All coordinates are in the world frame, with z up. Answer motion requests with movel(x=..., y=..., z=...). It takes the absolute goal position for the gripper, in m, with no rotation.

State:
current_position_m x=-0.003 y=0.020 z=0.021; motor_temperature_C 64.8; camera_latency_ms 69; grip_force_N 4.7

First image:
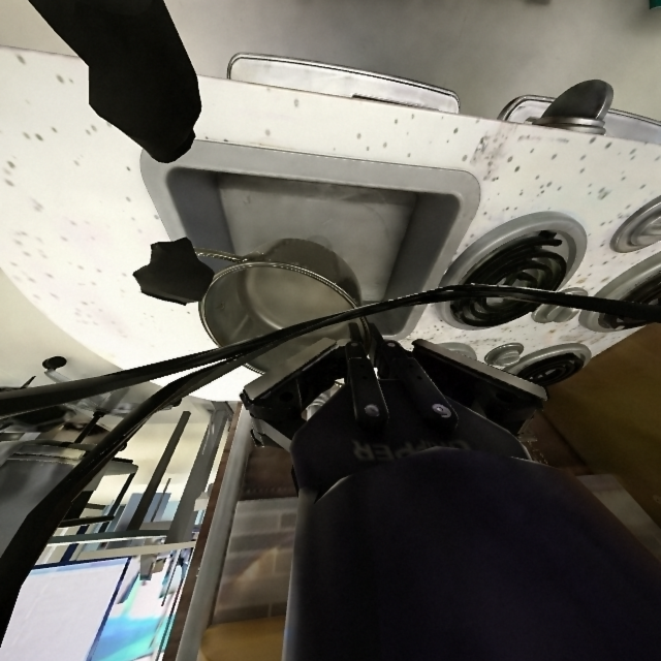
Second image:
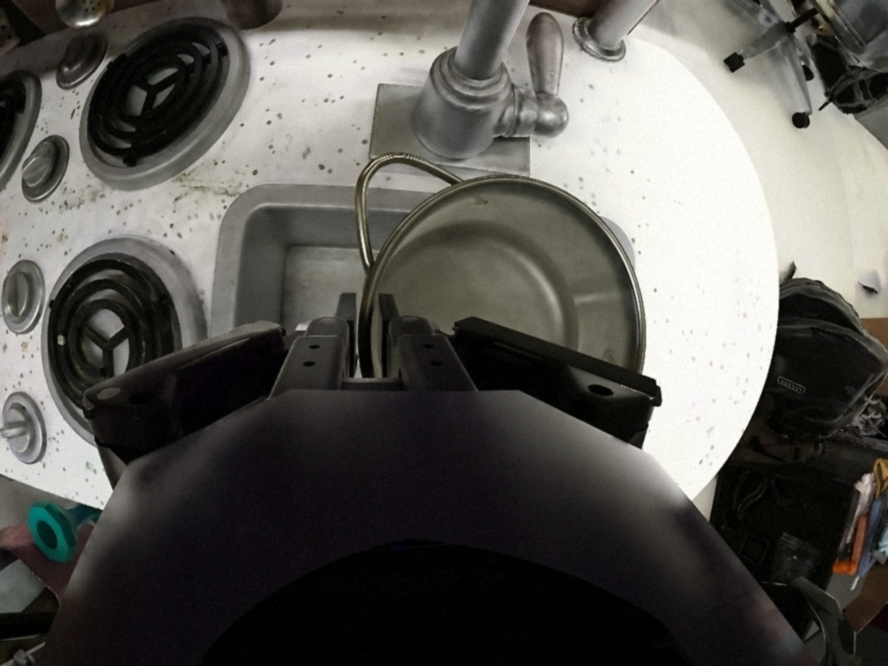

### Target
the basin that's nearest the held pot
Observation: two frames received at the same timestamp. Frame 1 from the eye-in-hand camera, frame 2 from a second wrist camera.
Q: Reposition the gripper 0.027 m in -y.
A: movel(x=-0.003, y=-0.007, z=0.021)
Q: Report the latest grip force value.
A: 4.7 N
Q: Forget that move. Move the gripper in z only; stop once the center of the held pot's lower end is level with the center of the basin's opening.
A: movel(x=-0.003, y=0.020, z=0.010)
